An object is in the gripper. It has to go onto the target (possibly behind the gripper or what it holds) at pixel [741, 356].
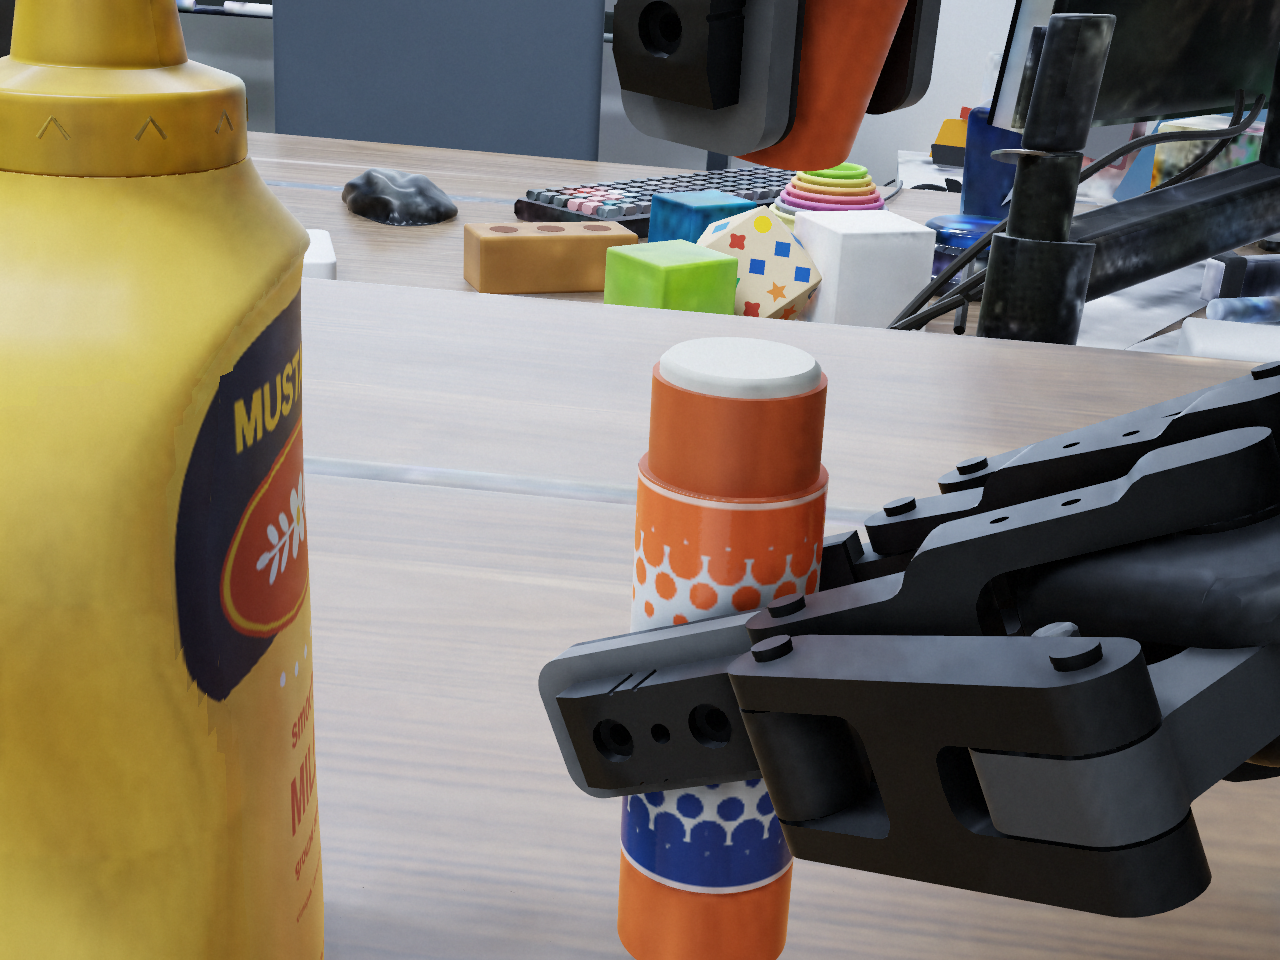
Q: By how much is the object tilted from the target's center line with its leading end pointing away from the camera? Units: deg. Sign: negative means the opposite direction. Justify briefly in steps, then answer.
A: If it were straight, the object would be seen about 82° from end-on
It's seen about 68° from end-on
Its tail end leans 82 - 68 = 14° toward the camera, so its leading end points away from the camera
=> 14
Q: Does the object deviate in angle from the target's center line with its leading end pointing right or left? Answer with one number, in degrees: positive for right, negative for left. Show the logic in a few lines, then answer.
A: Leading end at (752, 120)
10 mm back along its center line: (776, 50)
If it were straight, that would be at (758, 43)
The difference has a component of 18.5 px right
At about 7.67 px/mm, that's 18.5 / 7.67 = 2.4 mm
Its tail end leans asin(2.4 / 10) = 14° that way, so its leading end points left
=> -14
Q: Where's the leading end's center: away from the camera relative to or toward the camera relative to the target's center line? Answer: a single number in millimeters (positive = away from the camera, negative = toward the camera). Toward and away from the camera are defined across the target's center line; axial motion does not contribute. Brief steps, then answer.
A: Leading end at (752, 120), target at (741, 356)
Gap along the axis ≈ 33.0 mm
Pushed straight on, it lands at (734, 358)
Its miss has a component of 2.4 px toward the camera
Scale that way ≈ 1.92 px/mm
Offset = 2.4 / 1.92 = 1.2 mm
=> -1.2
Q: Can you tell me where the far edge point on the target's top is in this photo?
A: (743, 335)
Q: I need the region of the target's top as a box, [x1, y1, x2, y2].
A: [661, 335, 822, 379]
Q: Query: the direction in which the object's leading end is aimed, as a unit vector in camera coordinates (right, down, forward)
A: [-0.27, 0.78, 0.57]
